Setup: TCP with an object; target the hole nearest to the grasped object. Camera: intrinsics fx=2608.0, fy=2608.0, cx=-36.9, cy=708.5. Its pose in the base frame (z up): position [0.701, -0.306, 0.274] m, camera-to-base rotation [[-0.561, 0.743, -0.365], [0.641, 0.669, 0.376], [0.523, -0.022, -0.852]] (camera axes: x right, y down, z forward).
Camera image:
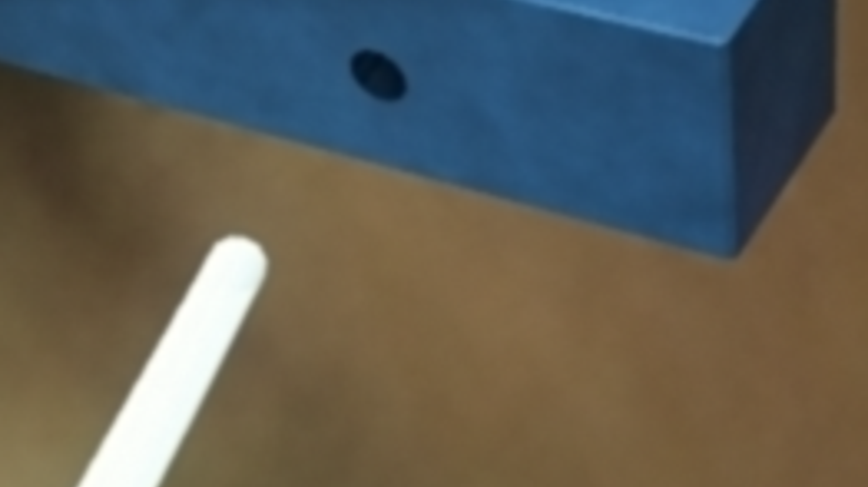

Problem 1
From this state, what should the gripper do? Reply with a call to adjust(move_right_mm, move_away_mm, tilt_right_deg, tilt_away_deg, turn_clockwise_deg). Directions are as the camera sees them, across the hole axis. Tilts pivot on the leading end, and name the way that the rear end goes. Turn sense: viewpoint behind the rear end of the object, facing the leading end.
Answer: adjust(-0.4, -0.3, -4, 33, 0)
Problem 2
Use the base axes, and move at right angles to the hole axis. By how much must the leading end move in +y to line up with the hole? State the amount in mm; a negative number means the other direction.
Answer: 0
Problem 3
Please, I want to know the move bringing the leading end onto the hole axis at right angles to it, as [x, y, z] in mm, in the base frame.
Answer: [0.0, -0.5, 0.2]
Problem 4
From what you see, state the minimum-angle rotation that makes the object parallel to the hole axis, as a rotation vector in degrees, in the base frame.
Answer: [0, 32, 9]
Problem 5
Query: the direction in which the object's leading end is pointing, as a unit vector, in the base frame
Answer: [-0.83, 0.15, -0.53]
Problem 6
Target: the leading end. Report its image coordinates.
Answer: [237, 264]
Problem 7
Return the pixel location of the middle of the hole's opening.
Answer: [378, 75]
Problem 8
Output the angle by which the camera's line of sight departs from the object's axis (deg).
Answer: 24
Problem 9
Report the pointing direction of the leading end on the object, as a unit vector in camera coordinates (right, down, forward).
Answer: [0.28, -0.51, 0.81]
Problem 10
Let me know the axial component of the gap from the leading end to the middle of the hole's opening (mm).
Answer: 28
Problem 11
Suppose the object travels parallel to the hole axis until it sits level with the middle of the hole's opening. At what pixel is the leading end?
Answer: [379, 79]
